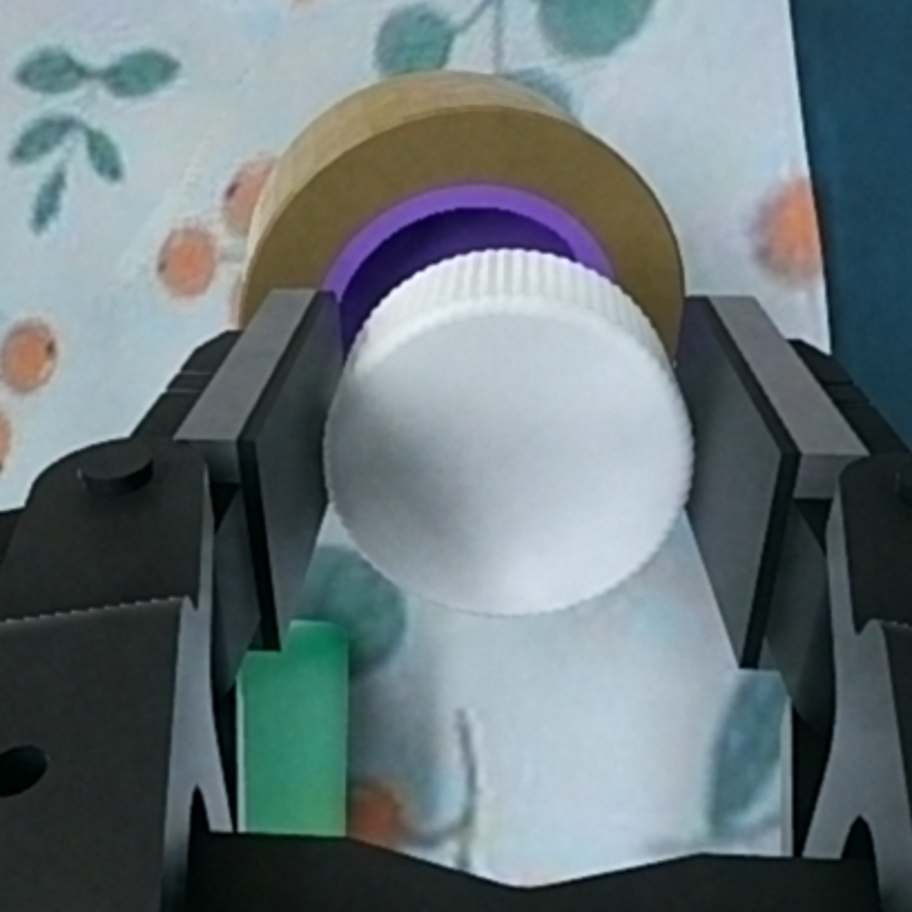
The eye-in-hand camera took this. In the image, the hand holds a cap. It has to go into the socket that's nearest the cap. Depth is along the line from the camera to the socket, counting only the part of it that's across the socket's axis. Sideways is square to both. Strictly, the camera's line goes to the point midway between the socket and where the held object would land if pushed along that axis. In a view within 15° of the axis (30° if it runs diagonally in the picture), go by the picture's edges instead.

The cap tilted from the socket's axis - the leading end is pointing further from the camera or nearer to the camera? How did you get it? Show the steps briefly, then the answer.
Leading end at (505, 407)
10 mm back along its center line: (505, 446)
If it were straight, that would be at (522, 450)
The difference has a component of 9.1 px nearer to the camera
At about 7.18 px/mm, that's 9.1 / 7.18 = 1.3 mm
Its rear end leans asin(1.3 / 10) = 7° that way, so its leading end points further from the camera
So: further
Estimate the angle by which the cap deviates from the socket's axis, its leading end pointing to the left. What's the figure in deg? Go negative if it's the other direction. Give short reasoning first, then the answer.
Leading end at (505, 407)
10 mm back along its center line: (505, 446)
If it were straight, that would be at (522, 450)
The difference has a component of 14.5 px to the left
At about 8.73 px/mm, that's 14.5 / 8.73 = 1.7 mm
Its rear end leans asin(1.7 / 10) = 10° that way, so its leading end points to the right
So: -10
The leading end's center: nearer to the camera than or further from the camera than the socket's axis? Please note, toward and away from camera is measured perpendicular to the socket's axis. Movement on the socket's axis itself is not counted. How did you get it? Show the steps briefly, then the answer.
Leading end at (505, 407), socket at (469, 339)
Gap along the axis ≈ 27.9 mm
Pushed straight in, it lands at (468, 317)
Its miss has a component of 20.8 px nearer to the camera
Scale that way ≈ 5.89 px/mm
Offset = 20.8 / 5.89 = 3.5 mm
So: nearer
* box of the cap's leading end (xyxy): [343, 249, 672, 543]
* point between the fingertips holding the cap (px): (507, 388)
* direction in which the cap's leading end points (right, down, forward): [0.06, -0.44, 0.90]
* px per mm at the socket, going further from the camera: 5.8
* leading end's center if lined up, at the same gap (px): (505, 433)
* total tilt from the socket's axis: 12 degrees
